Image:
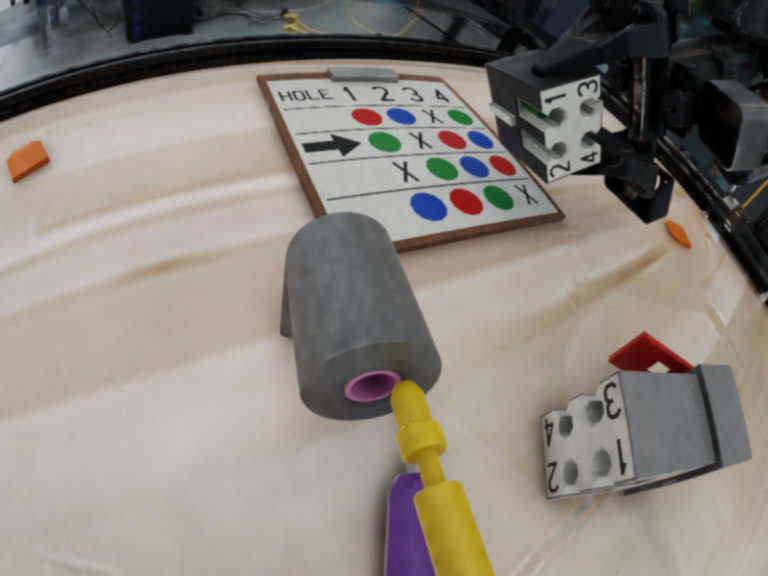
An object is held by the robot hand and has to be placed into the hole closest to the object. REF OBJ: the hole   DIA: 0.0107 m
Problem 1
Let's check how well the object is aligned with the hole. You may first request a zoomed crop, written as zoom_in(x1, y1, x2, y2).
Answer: zoom_in(250, 300, 480, 530)
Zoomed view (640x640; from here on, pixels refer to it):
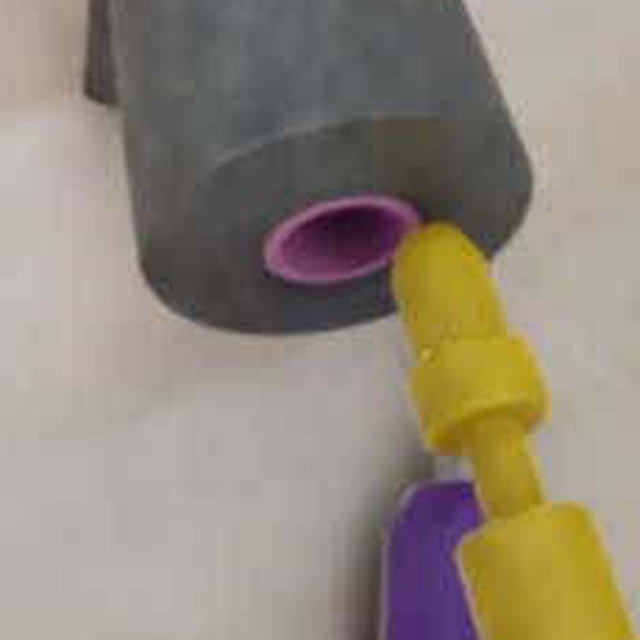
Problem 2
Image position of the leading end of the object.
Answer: (427, 241)
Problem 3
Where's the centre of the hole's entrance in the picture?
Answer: (342, 242)
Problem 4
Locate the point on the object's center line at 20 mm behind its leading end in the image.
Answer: (498, 461)
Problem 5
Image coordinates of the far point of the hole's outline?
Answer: (352, 270)
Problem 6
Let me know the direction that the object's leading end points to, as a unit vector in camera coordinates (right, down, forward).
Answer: [-0.22, -0.63, 0.75]
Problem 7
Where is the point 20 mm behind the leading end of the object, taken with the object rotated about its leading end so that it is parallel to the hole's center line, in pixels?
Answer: (501, 468)
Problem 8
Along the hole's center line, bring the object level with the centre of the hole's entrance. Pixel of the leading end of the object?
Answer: (418, 214)
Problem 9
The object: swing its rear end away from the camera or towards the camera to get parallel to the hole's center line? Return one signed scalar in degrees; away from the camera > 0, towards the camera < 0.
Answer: 5
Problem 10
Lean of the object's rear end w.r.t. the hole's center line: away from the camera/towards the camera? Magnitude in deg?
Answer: 5° towards
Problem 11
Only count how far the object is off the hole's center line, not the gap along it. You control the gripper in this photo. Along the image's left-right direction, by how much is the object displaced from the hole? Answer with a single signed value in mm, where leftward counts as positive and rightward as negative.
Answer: -6.7 mm
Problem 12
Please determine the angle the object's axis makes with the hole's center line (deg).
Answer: 5
